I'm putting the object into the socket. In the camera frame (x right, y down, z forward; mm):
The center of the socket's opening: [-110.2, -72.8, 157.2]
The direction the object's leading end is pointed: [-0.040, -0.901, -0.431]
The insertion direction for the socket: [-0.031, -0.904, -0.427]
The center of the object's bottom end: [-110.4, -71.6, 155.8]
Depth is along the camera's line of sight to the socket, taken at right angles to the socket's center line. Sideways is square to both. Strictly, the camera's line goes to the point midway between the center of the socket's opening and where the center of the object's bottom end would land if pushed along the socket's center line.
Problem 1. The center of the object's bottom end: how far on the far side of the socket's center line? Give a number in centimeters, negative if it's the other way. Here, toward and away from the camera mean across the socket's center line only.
-0.14
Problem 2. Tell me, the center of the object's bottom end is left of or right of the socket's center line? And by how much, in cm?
left, 0.11 cm
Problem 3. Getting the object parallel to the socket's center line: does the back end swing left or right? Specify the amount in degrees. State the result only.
left, 1 degree
